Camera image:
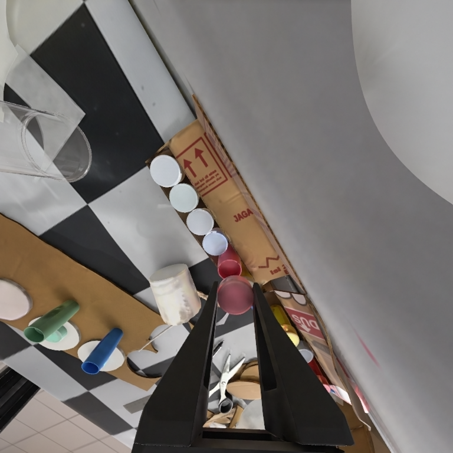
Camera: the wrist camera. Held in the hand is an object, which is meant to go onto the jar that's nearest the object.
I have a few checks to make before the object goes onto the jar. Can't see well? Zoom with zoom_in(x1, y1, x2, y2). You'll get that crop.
zoom_in(190, 230, 290, 330)
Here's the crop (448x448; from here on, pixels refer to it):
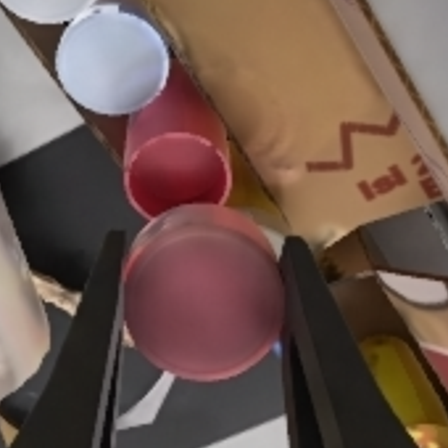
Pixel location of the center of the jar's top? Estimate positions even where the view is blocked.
(177, 180)
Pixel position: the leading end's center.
(201, 277)
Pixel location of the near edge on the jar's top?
(174, 132)
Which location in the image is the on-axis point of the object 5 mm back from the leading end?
(202, 292)
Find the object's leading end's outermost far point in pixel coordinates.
(205, 352)
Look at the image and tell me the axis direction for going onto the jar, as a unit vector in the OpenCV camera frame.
[0.00, -0.28, 0.96]
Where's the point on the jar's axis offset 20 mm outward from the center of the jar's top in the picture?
(179, 235)
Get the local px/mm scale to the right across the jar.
4.3
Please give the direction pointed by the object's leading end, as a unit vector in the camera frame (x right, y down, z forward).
[0.02, -0.09, 1.00]
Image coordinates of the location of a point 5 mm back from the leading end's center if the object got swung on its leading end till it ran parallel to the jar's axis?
(203, 296)
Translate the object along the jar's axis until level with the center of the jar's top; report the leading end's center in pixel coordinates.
(195, 193)
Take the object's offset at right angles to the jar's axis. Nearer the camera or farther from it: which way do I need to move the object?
Nearer the camera.
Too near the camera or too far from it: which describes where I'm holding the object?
Too far from it.
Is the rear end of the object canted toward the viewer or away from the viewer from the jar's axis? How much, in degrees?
toward, 11°
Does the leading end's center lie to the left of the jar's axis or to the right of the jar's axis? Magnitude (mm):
right, 3.9 mm
